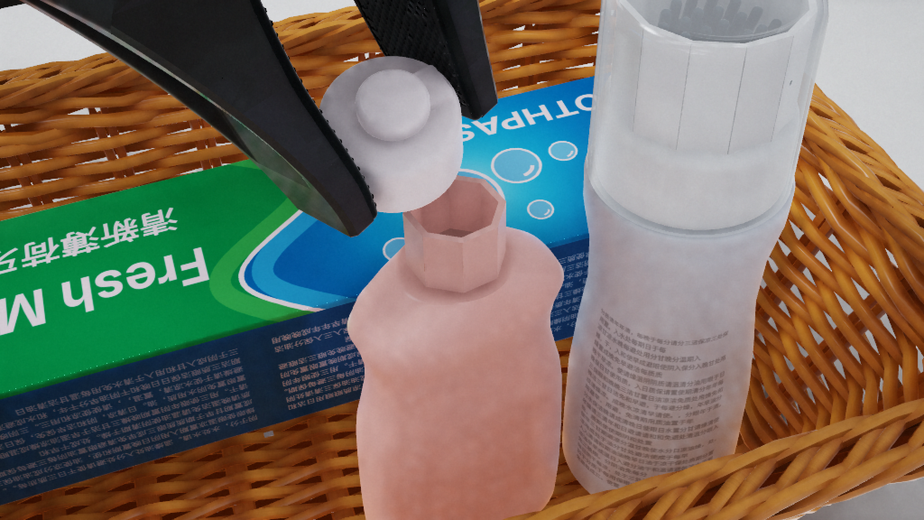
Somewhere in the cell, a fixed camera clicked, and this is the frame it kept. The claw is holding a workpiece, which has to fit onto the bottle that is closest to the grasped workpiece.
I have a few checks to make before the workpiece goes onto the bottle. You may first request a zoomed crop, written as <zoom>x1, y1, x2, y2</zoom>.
<zoom>210, 0, 580, 370</zoom>
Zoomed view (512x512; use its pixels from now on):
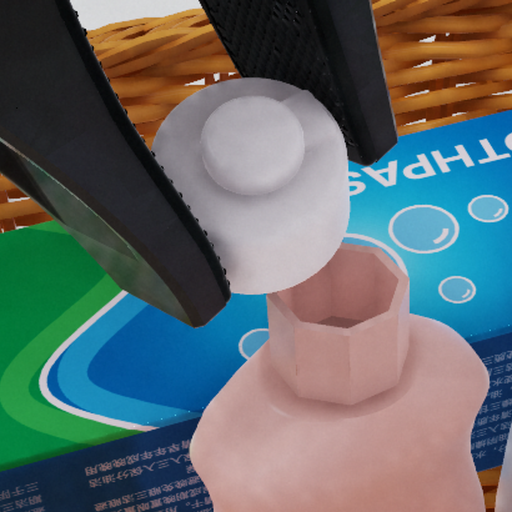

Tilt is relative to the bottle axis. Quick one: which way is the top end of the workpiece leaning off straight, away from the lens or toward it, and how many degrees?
Toward the lens, 20°

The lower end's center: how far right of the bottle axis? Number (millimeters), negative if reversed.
-10.6

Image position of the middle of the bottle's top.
(337, 286)

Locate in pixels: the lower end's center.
(256, 214)

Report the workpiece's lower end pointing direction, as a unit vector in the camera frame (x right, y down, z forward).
[0.03, 0.43, 0.90]

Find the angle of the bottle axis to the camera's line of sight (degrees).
48

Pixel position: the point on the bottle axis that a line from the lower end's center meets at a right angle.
(334, 213)

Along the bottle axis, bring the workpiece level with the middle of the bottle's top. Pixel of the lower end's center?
(261, 288)
